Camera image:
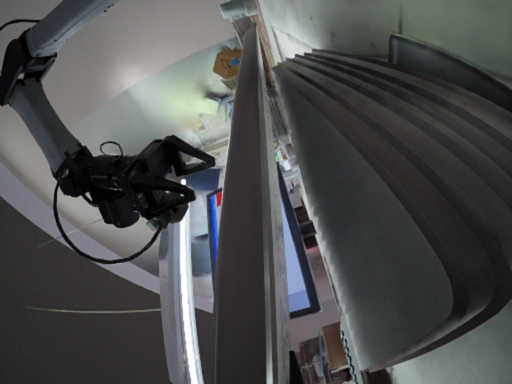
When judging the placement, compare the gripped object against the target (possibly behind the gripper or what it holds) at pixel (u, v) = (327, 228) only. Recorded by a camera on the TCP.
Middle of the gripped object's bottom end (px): (282, 231)
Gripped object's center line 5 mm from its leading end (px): (275, 231)
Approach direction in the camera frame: [0.94, -0.30, -0.13]
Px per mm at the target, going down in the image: 1.3
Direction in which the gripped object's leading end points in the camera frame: [0.99, -0.10, -0.11]
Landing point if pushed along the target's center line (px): (328, 216)
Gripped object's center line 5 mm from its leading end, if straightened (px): (275, 233)
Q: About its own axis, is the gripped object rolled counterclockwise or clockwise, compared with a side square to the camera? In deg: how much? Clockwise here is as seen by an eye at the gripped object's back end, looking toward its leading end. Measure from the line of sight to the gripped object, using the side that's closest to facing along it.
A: Counterclockwise, 28°
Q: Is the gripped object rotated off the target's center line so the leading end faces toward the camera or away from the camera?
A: Away
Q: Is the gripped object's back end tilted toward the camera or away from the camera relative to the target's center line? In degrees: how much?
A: Toward, 4°
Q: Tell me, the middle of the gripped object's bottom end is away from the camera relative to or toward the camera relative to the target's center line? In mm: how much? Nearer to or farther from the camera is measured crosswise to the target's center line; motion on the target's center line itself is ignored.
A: Can't tell exactly from this view: somewhere between 28.0 mm toward and 2.0 mm toward. I'd look again from closer, or from another side.
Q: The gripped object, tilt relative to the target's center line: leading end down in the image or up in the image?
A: Down
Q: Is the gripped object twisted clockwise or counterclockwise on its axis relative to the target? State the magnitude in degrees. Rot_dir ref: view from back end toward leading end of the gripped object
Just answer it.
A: Clockwise, 12°
